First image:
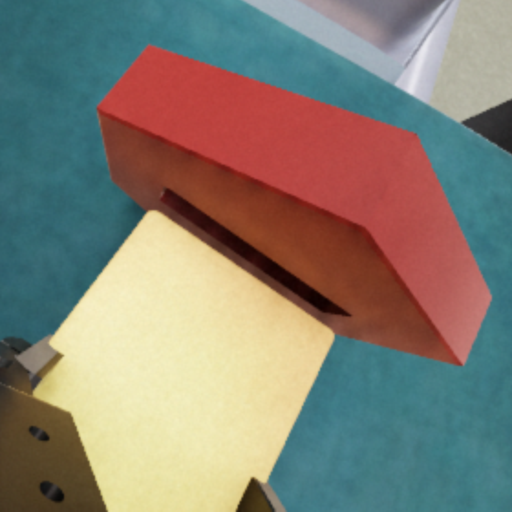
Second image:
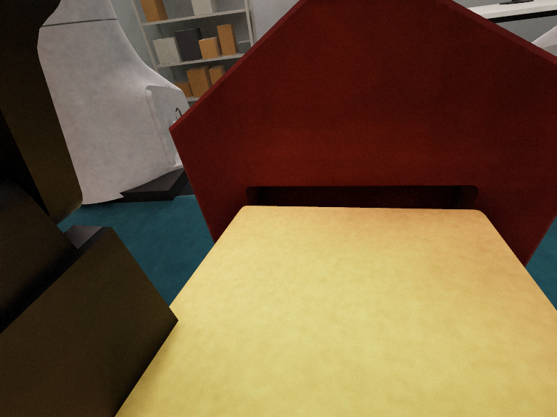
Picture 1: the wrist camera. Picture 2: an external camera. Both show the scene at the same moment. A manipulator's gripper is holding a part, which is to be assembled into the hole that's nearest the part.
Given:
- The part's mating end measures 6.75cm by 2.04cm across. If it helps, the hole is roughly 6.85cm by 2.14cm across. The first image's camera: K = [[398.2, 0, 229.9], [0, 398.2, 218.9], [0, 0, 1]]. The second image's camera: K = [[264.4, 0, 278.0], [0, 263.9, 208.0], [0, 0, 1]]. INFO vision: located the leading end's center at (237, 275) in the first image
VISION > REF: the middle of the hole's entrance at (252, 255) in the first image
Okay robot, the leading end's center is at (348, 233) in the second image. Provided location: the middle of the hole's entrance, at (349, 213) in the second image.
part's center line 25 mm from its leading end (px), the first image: (196, 346)
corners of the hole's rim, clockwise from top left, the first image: (164, 184), (355, 317), (322, 312), (159, 200)
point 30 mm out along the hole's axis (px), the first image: (199, 340)
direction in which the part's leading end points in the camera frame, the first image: [0.49, -0.78, 0.38]
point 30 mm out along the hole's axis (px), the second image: (347, 290)
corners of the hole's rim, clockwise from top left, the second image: (244, 186), (481, 185), (460, 242), (256, 233)
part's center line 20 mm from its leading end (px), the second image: (347, 280)
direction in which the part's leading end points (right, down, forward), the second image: [0.23, -0.50, 0.83]
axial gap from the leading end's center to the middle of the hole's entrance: 0.0073 m
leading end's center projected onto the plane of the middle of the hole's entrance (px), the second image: (348, 218)
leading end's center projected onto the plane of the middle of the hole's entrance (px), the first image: (249, 255)

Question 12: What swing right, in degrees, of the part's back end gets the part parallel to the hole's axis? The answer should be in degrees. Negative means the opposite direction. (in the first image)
-2

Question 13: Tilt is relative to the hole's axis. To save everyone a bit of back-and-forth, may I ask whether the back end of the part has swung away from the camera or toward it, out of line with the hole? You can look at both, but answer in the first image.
Toward

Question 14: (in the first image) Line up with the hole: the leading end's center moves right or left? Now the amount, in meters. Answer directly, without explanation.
0.0006 m right

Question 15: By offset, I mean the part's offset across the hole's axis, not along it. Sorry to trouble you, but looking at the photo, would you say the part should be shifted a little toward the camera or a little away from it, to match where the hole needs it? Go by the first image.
toward

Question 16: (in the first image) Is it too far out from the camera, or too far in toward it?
Too far out from the camera, 2.1 mm.
